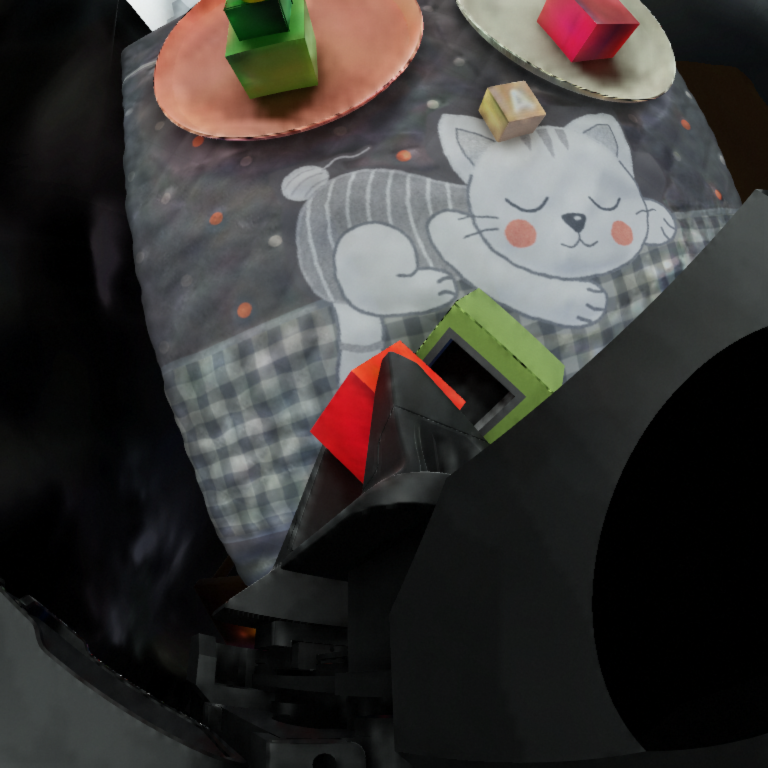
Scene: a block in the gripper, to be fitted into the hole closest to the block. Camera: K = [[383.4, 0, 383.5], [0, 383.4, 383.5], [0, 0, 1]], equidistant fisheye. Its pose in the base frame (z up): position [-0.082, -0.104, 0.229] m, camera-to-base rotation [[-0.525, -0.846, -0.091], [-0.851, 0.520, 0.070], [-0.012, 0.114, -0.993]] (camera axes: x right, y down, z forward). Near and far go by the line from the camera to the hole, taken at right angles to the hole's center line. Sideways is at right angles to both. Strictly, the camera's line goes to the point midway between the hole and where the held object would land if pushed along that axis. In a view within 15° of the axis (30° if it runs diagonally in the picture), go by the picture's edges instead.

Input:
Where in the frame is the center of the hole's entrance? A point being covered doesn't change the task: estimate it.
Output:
[457, 394]

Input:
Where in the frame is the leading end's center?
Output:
[408, 398]

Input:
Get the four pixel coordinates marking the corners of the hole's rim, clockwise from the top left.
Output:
[450, 338], [515, 396], [462, 445], [405, 393]

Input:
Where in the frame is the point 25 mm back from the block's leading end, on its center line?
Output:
[373, 431]

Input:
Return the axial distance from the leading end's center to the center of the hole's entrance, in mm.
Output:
21 mm

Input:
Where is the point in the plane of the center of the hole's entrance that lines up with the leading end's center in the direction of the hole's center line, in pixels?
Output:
[430, 376]

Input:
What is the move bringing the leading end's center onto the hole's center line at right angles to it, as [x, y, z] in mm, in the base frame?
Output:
[-11.3, -5.1, 3.2]

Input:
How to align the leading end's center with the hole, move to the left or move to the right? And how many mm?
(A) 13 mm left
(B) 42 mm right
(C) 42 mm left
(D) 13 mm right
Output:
D

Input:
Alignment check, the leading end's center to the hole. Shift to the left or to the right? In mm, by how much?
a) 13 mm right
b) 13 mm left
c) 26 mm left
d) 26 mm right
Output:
a

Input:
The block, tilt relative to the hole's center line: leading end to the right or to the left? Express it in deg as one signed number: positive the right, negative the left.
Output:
0.8

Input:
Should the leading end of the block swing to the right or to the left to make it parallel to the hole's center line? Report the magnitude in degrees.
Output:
Left, 0.8 degrees

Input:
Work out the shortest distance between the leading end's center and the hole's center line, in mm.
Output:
13 mm
